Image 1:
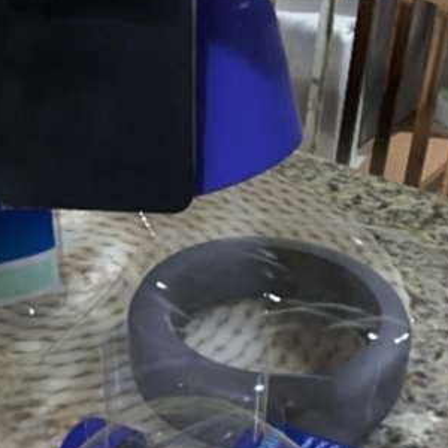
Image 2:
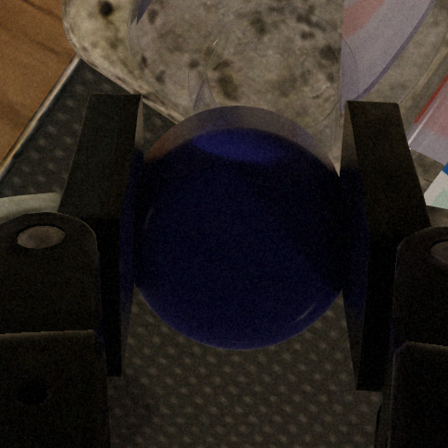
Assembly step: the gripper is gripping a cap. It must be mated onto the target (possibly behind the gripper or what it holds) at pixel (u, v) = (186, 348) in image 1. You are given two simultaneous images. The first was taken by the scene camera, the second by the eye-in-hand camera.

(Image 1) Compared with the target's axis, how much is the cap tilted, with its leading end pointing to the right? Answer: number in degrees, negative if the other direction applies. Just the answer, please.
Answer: 15.3
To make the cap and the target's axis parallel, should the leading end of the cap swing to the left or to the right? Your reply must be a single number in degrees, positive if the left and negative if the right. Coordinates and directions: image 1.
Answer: 15.3
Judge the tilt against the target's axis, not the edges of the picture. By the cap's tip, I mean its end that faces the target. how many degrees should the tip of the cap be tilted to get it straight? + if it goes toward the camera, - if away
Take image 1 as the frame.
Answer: -7.7°
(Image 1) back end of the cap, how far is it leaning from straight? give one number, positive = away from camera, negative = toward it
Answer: +7.7°
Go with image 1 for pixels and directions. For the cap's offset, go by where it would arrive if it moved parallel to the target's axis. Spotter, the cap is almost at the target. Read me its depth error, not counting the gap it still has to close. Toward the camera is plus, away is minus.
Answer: +2 mm
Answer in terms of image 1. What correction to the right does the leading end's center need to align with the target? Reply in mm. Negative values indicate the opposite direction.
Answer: 0
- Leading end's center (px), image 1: [186, 160]
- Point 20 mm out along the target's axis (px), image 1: [186, 233]
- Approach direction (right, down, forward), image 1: [-0.11, 0.80, 0.58]
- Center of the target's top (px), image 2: [265, 117]
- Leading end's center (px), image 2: [237, 209]
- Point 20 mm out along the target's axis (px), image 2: [254, 171]
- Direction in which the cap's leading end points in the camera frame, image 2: [0.04, -0.16, 0.99]
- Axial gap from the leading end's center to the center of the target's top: 32 mm
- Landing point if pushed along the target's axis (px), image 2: [257, 117]
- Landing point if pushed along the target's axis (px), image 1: [187, 354]
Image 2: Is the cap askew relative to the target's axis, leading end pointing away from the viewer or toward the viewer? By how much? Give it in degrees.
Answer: 16.6° away
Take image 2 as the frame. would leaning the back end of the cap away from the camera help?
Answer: yes
